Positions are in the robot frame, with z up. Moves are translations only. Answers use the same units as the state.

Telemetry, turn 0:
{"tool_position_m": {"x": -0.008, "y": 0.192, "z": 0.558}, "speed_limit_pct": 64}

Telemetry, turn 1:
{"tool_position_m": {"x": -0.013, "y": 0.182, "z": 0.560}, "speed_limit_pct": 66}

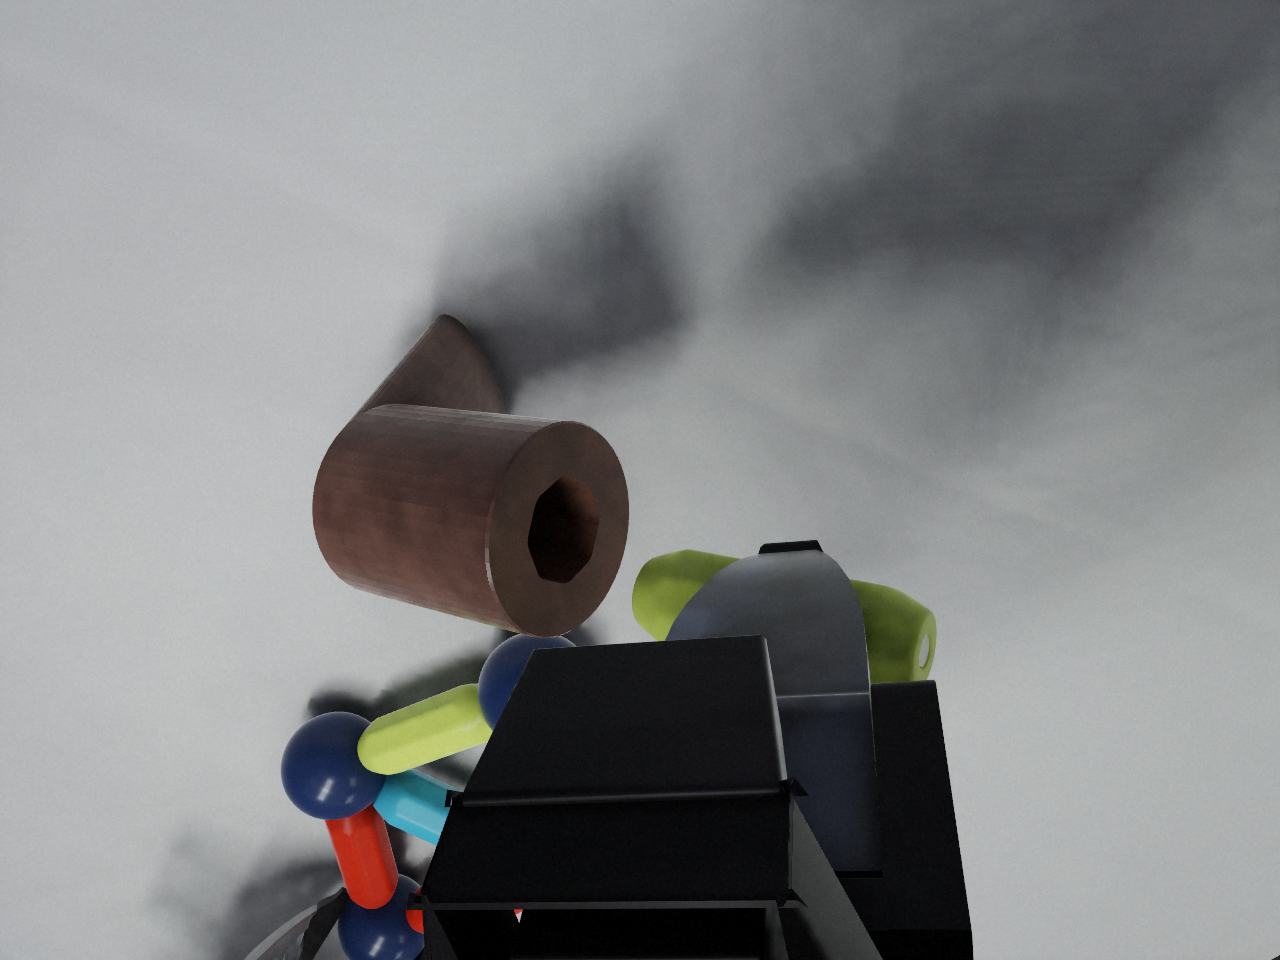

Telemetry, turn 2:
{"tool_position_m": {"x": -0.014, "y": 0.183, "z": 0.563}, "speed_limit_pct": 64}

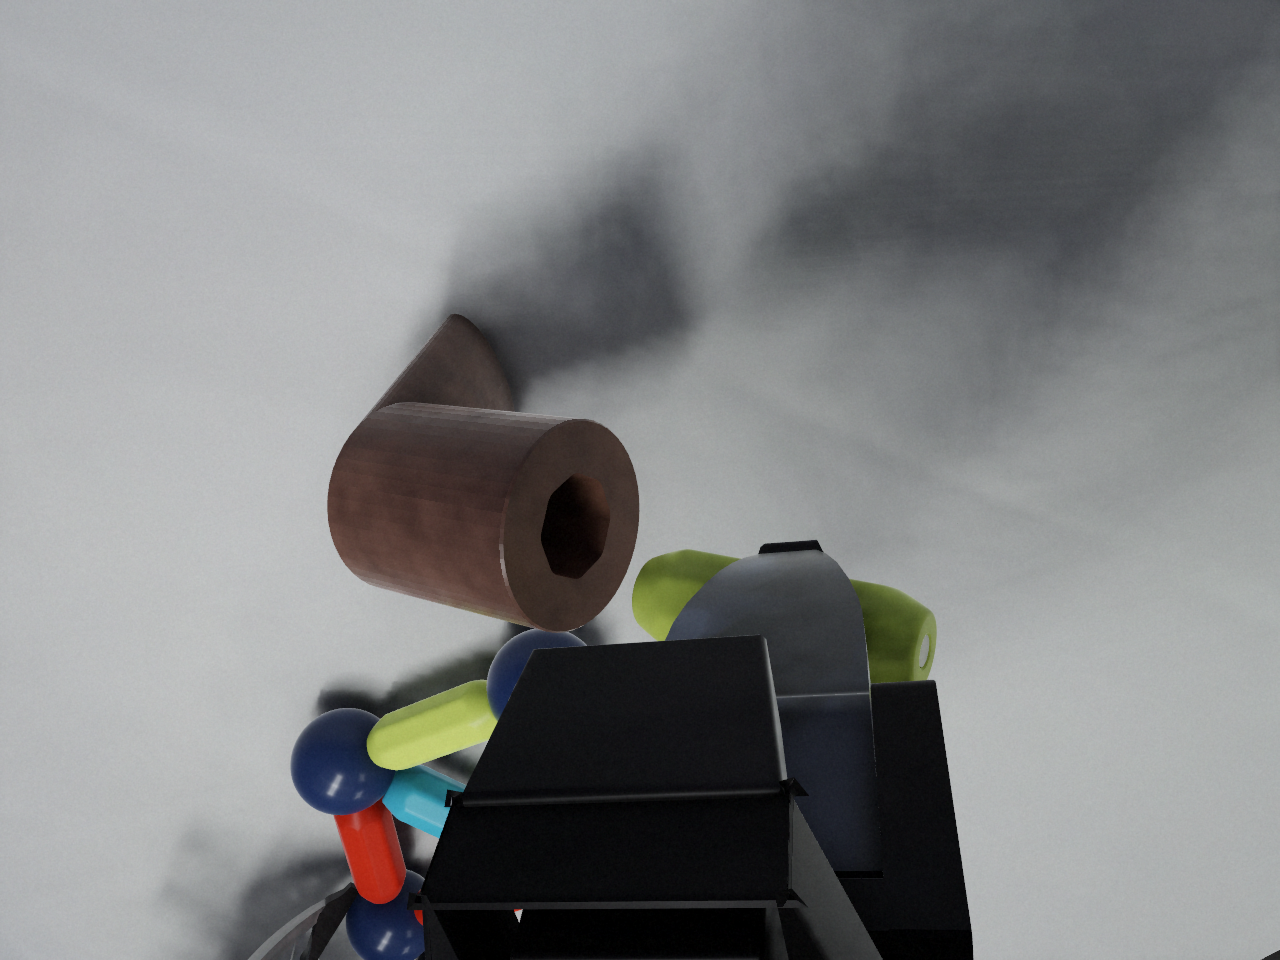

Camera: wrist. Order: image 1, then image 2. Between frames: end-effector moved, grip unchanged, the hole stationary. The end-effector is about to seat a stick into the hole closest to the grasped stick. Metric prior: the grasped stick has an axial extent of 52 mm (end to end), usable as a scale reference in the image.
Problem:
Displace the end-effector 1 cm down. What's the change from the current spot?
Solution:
{"x": 0.000, "y": 0.000, "z": -0.010}
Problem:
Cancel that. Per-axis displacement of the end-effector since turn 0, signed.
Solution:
{"x": -0.006, "y": -0.009, "z": 0.005}
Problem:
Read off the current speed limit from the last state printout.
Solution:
64%
